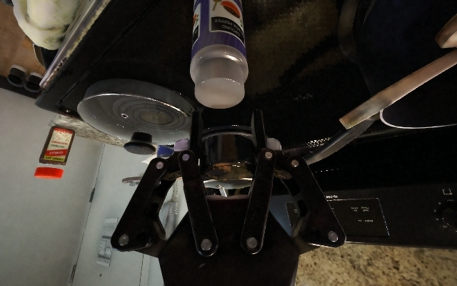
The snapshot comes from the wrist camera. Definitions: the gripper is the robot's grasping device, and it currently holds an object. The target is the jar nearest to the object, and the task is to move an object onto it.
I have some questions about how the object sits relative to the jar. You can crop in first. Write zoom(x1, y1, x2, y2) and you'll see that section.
zoom(140, 30, 300, 190)
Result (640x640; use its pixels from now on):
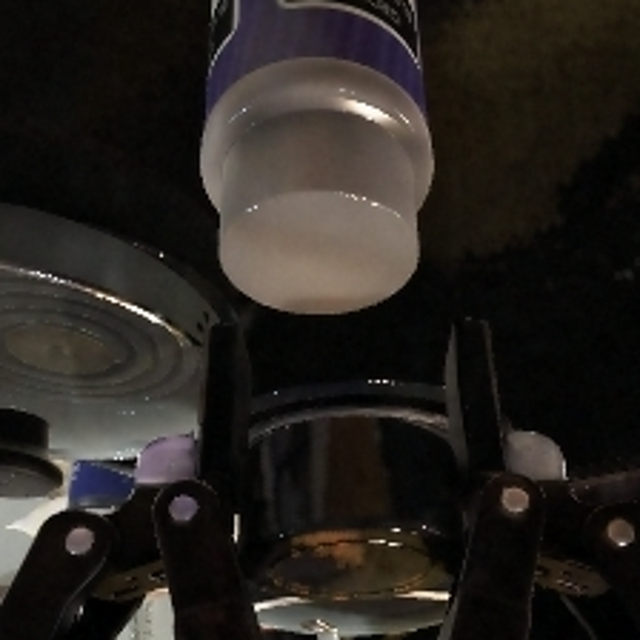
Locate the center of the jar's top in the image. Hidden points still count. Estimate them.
(319, 261)
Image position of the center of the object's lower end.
(348, 471)
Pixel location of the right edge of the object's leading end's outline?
(455, 468)
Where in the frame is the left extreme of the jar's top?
(218, 263)
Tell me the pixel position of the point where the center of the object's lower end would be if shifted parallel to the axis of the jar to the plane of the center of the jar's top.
(343, 323)
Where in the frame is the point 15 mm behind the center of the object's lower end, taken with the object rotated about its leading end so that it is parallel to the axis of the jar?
(350, 541)
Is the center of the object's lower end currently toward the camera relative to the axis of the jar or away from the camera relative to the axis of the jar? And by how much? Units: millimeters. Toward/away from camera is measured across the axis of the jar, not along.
23 mm away
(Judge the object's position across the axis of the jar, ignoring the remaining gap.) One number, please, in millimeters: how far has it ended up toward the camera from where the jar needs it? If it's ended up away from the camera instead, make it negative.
-23 mm
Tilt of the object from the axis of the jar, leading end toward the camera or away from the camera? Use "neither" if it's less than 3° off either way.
Away
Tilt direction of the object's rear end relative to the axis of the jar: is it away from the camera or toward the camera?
Toward
